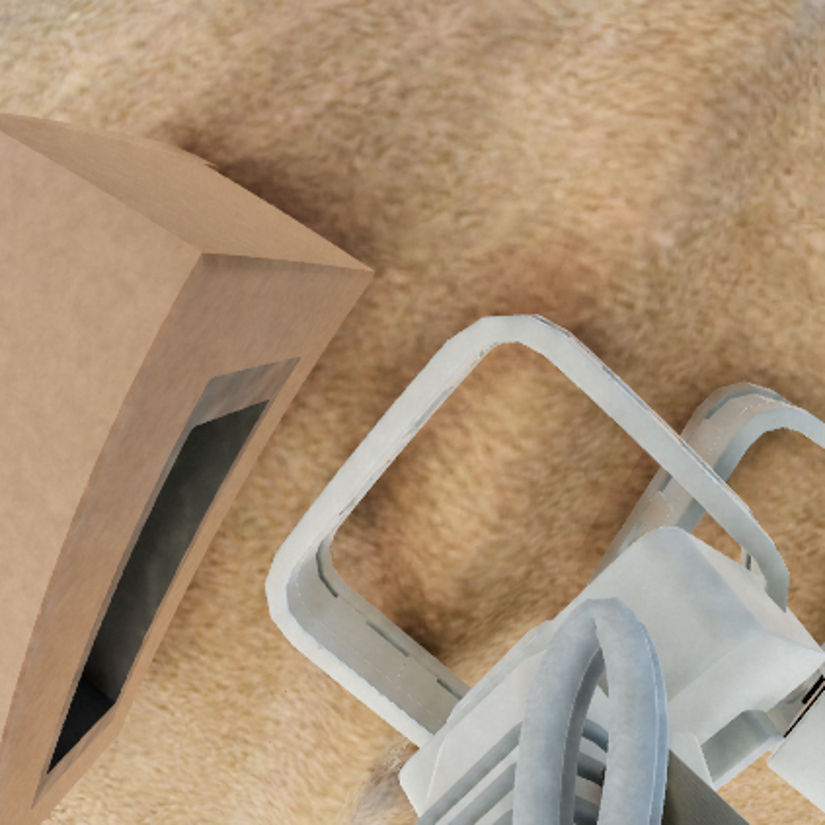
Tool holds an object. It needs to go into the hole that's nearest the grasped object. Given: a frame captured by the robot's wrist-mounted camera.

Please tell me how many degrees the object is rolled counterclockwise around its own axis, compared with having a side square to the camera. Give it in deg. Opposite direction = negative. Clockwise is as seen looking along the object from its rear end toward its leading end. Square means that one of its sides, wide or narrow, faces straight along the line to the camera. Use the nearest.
18
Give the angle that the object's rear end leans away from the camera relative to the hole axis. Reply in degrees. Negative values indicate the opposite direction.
1
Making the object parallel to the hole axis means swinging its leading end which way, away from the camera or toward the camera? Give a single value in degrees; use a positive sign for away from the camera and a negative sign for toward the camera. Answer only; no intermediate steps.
1
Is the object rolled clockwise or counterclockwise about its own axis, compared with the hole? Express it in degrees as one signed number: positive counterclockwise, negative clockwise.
1
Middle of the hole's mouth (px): (141, 595)
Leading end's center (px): (374, 438)
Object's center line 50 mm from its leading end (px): (570, 610)
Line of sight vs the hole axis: 76°
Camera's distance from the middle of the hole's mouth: 14.4 cm
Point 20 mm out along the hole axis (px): (228, 657)
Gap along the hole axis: 18 mm
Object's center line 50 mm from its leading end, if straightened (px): (585, 592)
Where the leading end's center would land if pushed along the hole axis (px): (296, 384)
